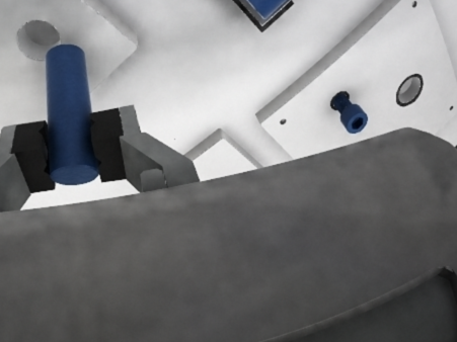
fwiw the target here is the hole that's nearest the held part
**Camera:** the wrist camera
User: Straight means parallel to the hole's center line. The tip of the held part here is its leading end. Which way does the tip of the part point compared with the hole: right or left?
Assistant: Left
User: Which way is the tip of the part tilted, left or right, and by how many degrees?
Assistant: Left, 15 degrees
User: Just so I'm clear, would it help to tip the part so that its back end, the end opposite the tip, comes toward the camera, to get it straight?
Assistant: Yes
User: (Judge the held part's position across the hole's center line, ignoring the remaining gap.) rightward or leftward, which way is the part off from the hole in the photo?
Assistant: rightward
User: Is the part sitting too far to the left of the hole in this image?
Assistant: No
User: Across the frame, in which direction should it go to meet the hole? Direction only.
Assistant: left
